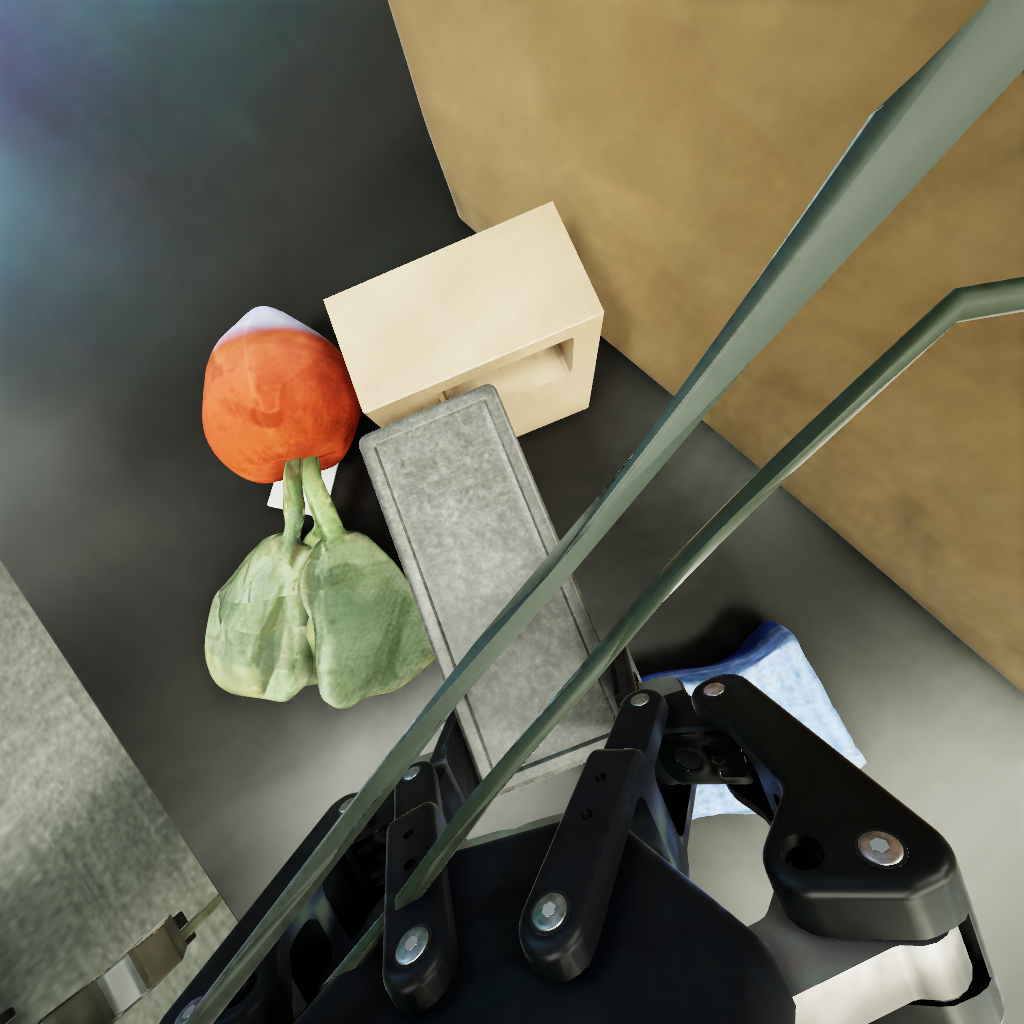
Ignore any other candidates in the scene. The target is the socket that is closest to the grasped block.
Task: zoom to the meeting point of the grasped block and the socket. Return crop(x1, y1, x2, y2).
crop(160, 270, 760, 870)
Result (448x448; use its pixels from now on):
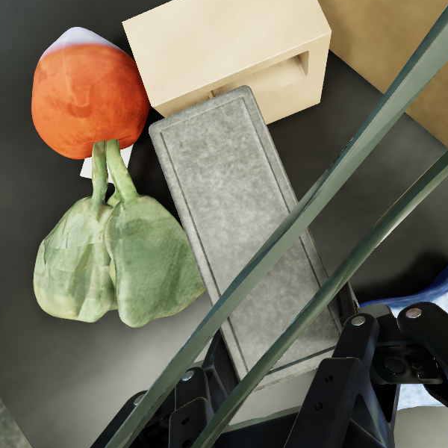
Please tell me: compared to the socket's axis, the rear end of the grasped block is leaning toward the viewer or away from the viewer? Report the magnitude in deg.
Away, 2°
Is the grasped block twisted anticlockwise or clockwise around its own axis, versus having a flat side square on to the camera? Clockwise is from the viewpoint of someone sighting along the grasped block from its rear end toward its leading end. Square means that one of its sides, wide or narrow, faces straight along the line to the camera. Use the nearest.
Anticlockwise
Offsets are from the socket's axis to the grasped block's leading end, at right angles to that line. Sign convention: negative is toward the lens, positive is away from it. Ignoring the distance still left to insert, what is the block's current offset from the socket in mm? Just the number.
-9.1
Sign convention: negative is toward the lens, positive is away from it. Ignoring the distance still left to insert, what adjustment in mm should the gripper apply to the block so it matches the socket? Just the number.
9.1
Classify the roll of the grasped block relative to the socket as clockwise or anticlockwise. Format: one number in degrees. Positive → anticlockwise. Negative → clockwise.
0
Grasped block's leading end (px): (204, 112)
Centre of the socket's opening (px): (260, 84)
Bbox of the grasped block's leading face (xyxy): [146, 82, 254, 138]
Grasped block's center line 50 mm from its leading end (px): (239, 203)
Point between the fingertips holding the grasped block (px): (289, 311)
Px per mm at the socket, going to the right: 1.9
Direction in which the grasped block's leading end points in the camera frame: [-0.37, -0.92, 0.14]
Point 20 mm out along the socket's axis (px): (274, 116)
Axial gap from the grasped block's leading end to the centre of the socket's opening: 7.1 mm
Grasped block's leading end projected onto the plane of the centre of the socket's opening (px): (199, 100)
